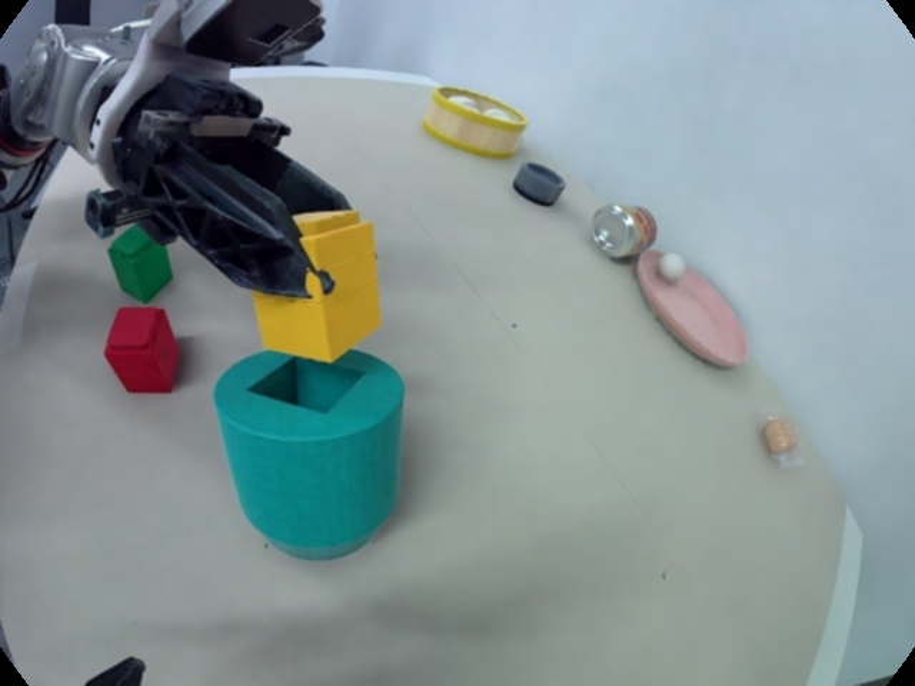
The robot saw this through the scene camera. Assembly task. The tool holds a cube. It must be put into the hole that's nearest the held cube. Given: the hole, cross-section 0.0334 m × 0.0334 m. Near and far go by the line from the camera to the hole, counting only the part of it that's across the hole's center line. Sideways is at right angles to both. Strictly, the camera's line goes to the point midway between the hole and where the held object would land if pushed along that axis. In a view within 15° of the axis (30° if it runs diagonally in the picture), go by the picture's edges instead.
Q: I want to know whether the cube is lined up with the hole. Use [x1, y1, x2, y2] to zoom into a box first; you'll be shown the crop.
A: [150, 190, 460, 500]
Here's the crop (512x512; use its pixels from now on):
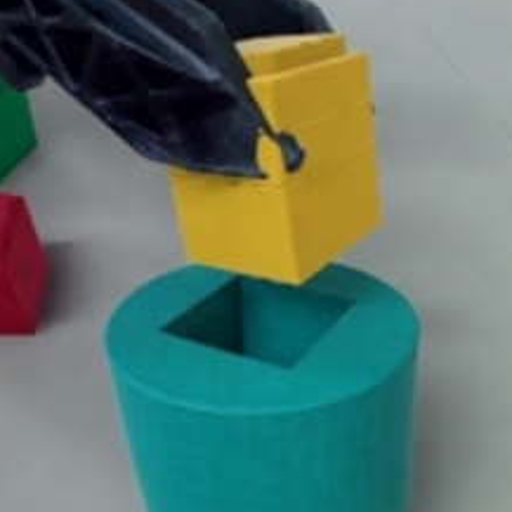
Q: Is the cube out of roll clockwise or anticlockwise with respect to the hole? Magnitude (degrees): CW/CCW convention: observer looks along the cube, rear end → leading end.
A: 9 degrees clockwise
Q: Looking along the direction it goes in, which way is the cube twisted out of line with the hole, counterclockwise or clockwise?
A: It's twisted 9° clockwise out of line.
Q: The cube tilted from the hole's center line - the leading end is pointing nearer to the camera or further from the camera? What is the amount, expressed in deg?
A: 1 degree further
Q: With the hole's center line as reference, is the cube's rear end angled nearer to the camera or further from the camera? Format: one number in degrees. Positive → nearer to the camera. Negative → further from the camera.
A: 1
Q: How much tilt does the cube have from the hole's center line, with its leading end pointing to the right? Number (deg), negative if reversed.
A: 9
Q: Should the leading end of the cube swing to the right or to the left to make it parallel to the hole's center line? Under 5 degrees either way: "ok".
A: Left
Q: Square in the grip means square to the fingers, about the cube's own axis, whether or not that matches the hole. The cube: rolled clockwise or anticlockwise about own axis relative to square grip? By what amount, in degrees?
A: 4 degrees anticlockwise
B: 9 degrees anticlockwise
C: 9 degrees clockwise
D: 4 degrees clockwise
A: C
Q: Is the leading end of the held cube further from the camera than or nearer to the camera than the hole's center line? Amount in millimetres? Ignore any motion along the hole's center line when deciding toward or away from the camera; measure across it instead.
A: 4 mm further
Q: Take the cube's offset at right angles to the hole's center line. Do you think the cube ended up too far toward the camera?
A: No
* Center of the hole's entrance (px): (260, 315)
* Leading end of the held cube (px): (285, 241)
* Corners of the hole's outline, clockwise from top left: (157, 330), (238, 274), (357, 300), (290, 370)
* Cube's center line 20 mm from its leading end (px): (272, 153)
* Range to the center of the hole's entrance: 14.2 cm
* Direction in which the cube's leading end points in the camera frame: [0.01, 0.90, 0.43]
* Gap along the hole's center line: 16 mm
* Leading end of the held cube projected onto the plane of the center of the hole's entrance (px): (286, 306)
